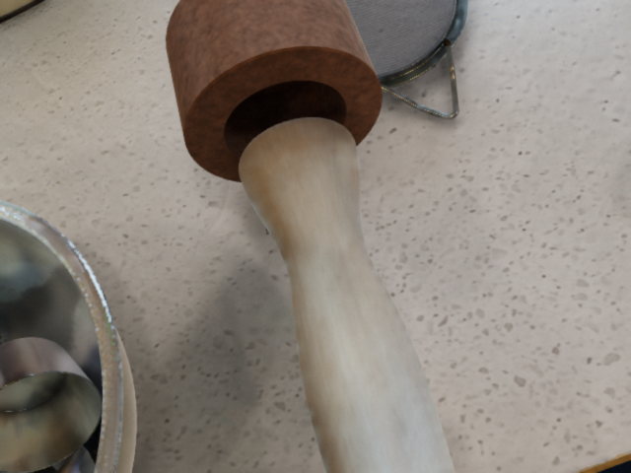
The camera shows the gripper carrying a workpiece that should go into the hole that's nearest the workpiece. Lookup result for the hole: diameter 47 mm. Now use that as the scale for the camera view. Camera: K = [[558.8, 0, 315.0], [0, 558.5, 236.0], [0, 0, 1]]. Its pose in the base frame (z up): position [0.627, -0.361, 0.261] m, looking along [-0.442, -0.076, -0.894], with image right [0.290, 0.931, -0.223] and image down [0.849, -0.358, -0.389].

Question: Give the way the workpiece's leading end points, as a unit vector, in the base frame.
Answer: [-1.00, 0.03, -0.07]

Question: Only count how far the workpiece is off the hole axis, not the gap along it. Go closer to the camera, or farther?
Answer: Closer.

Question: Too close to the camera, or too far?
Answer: Too far.

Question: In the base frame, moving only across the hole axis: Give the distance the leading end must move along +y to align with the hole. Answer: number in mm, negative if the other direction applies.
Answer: 1

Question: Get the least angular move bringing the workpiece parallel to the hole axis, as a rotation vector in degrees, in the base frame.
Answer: [0, 4, 0]

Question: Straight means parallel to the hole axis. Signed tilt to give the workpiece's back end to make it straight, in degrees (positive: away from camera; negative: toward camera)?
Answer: +4.0°

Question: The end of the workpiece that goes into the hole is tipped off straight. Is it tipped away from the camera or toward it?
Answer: away

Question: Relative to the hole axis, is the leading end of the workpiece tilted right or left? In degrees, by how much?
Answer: 0.4° right
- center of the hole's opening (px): (286, 126)
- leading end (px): (295, 155)
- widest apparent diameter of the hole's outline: 127 px
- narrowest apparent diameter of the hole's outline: 78 px
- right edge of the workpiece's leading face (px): (350, 138)
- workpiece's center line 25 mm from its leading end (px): (311, 207)
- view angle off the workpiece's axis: 51.4°
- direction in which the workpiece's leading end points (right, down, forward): [-0.24, -0.83, 0.50]
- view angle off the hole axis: 52.4°
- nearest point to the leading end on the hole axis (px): (290, 140)
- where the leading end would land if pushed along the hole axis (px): (291, 141)
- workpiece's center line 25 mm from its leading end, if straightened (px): (312, 209)
